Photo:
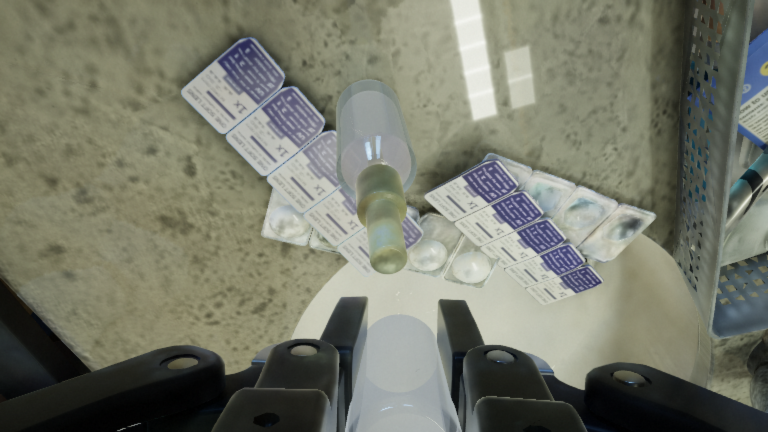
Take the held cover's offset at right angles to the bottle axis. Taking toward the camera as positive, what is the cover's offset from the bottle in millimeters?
-5.0 mm
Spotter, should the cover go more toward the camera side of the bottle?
Yes
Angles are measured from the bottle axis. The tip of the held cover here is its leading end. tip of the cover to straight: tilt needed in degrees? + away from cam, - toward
-32°
